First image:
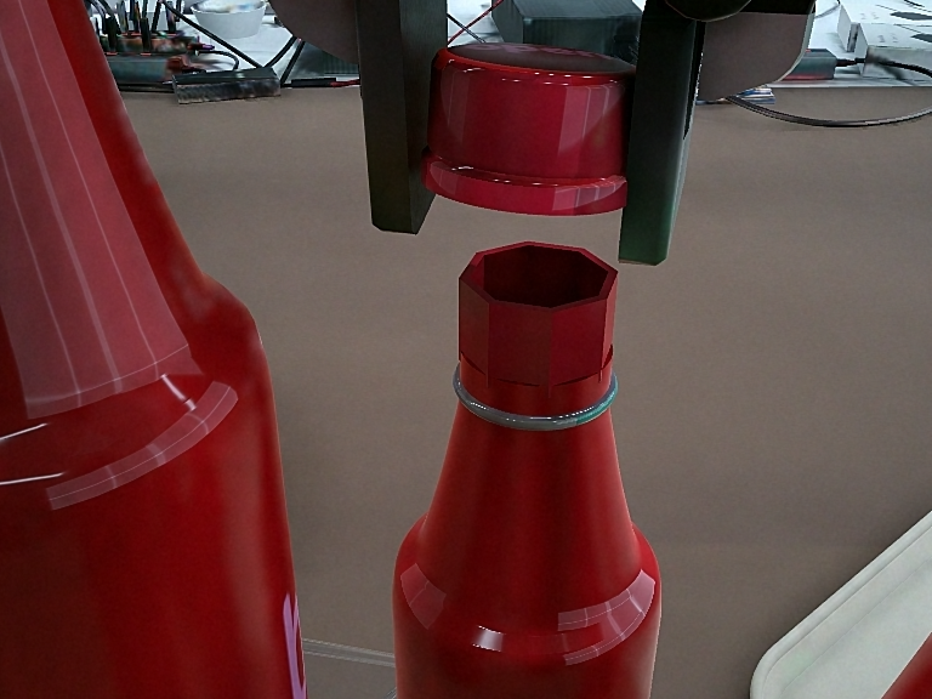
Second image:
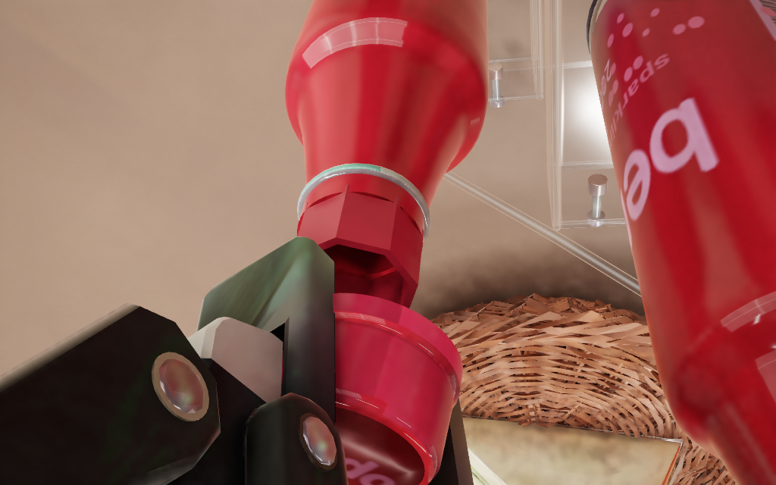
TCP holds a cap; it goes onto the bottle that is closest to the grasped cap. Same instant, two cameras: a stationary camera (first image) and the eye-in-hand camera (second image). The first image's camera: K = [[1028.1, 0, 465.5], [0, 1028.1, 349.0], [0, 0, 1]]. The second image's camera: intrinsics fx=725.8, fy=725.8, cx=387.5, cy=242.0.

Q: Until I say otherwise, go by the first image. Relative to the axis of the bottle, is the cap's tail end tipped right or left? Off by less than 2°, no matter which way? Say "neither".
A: right
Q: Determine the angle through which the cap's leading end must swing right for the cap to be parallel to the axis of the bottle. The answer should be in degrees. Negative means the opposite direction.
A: 3.8
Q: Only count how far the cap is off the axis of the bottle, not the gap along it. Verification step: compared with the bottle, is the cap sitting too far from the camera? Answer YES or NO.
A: NO
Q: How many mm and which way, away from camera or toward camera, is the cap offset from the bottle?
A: 5.9 mm toward the camera.
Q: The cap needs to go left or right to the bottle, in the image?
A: Right
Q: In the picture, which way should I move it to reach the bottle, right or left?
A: right
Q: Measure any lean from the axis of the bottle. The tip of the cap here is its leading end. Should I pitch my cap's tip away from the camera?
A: Yes.
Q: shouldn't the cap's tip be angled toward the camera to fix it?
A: no
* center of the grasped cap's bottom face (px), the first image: (525, 186)
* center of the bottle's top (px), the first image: (538, 274)
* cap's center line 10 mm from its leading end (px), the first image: (533, 112)
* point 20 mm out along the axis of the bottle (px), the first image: (544, 146)
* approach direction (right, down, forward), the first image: [0.00, 0.86, 0.51]
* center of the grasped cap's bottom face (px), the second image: (371, 355)
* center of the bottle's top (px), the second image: (350, 288)
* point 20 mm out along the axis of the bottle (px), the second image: (332, 380)
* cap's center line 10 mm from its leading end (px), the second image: (354, 408)
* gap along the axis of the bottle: 16.4 mm
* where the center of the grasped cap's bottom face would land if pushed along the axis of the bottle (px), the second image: (383, 280)
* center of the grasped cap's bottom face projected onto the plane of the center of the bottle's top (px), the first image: (522, 291)
